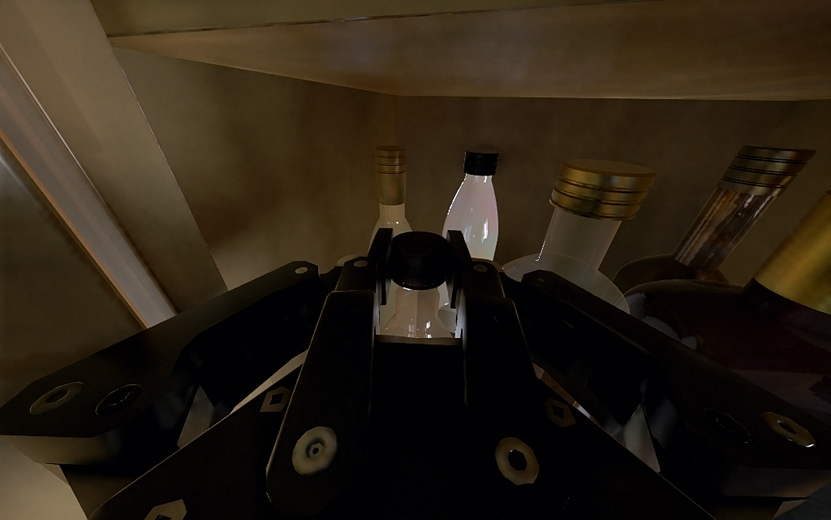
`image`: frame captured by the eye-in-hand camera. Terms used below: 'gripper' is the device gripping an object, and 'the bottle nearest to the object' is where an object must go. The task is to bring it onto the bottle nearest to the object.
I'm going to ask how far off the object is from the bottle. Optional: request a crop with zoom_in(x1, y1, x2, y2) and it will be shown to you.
zoom_in(360, 220, 470, 330)
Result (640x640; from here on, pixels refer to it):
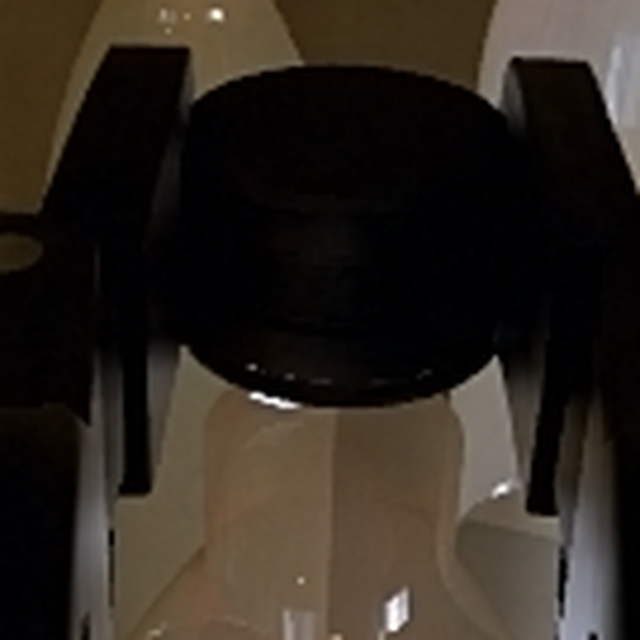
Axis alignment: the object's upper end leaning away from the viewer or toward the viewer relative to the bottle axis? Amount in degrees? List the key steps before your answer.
If it were straight, the object would be seen about 55° from end-on
It's seen about 59° from end-on
Its upper end leans 59 - 55 = 4° away from the viewer, so its lower end points toward the viewer
Final answer: 4 deg away
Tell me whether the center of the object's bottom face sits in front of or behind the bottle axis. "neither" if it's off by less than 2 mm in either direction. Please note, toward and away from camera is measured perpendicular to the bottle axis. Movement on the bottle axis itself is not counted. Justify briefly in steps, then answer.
Lower end at (339, 315), bottle at (333, 434)
Gap along the axis ≈ 13.8 mm
Pushed straight on, it lands at (335, 434)
Its miss has a component of 0.2 px toward the viewer
Scale that way ≈ 6.73 px/mm
Offset = 0.2 / 6.73 = 0.0 mm
Final answer: neither
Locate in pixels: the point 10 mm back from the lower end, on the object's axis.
(343, 217)
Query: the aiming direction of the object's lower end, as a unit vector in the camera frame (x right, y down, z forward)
[-0.03, 0.88, 0.47]
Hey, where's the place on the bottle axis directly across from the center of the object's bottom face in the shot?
(338, 315)
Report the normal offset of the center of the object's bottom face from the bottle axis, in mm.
0.2
